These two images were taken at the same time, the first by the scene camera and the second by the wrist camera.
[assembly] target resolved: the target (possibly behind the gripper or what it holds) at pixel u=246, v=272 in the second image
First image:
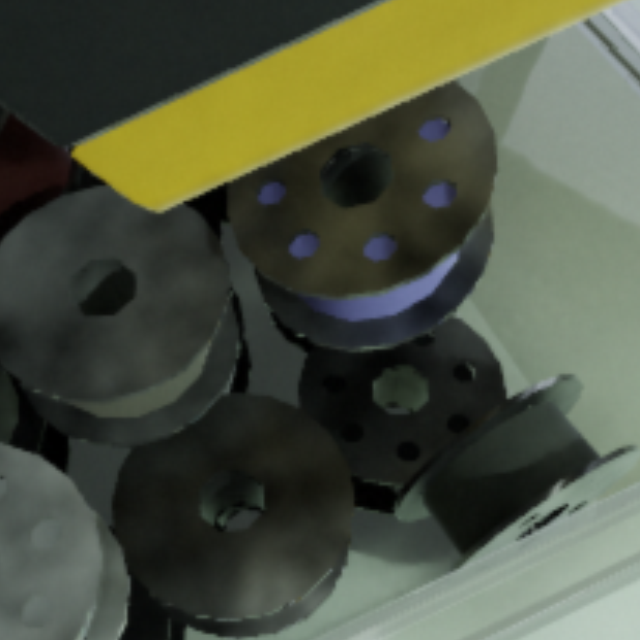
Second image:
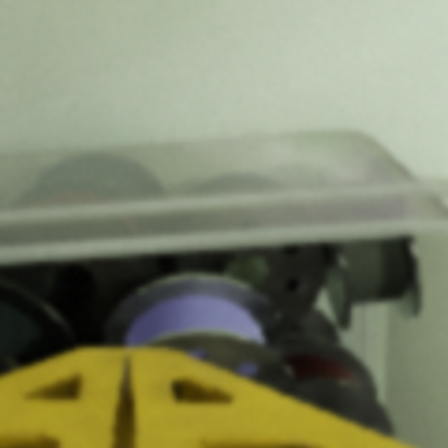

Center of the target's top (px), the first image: [401, 389]
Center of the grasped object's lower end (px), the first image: [369, 243]
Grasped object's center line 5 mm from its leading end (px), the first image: [362, 206]
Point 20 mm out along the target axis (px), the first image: [426, 259]
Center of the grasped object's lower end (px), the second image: [193, 341]
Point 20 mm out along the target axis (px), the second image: [270, 369]
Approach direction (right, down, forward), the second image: [0.01, -0.36, 0.93]
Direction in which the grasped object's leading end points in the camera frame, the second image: [0.00, -0.53, 0.85]
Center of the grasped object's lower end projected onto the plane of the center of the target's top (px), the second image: [185, 278]
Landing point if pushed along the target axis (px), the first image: [362, 331]

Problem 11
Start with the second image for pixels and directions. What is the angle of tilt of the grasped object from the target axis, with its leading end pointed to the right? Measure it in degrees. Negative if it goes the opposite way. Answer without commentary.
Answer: 2

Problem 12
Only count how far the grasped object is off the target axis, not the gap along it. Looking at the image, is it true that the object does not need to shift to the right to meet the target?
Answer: No

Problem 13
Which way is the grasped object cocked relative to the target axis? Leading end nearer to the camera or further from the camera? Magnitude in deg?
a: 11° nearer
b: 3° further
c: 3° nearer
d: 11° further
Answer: a

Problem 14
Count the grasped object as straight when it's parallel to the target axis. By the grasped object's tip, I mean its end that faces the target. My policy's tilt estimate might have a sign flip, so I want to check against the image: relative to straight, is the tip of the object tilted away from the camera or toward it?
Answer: The tip is tilted toward the camera.
